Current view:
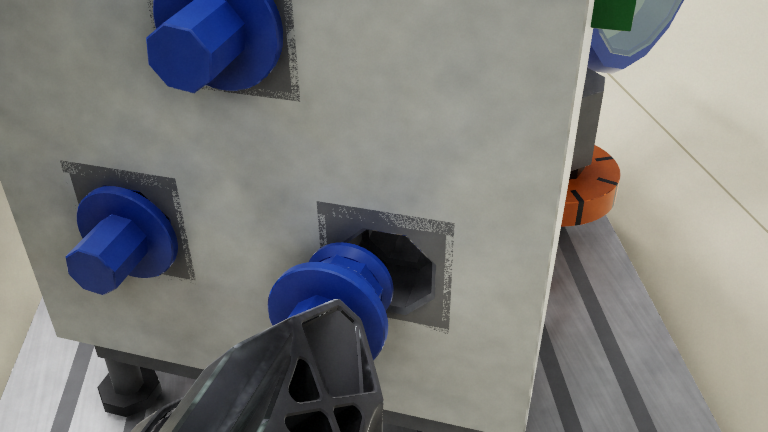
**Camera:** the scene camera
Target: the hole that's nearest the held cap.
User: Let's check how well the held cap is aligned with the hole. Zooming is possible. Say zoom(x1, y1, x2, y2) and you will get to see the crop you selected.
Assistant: zoom(210, 140, 480, 410)
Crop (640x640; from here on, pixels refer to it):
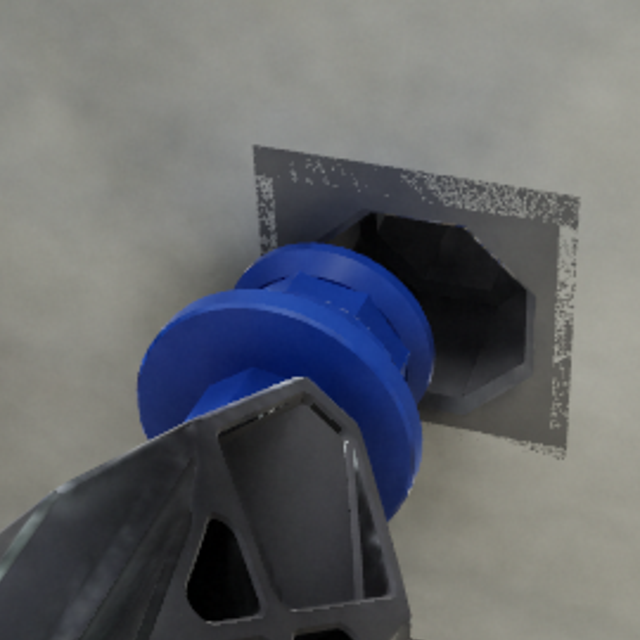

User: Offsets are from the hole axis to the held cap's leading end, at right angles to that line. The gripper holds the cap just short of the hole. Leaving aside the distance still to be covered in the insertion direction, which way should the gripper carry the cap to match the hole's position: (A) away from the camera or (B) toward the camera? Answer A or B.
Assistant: B

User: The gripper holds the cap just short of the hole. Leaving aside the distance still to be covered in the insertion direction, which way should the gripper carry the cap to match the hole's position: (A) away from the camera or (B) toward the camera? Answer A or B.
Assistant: B

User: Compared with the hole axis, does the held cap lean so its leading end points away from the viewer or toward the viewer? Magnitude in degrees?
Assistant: Away, 5.3 deg

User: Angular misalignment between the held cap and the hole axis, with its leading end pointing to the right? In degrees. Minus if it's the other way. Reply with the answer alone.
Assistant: 3.5

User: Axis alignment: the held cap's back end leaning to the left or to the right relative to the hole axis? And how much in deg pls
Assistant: Left, 3.5 deg

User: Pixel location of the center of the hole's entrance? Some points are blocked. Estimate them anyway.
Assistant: (415,314)

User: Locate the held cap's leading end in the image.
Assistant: (339,323)

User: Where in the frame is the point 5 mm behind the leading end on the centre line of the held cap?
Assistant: (318,356)

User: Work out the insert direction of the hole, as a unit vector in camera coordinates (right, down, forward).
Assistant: [0.28, -0.56, 0.78]

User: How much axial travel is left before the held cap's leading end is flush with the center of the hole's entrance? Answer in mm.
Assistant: 2.5 mm

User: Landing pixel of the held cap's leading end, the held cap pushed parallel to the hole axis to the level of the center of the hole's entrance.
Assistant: (348,305)

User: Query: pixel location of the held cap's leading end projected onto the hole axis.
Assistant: (406,333)

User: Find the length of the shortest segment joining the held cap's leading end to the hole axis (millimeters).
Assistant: 5.9 mm
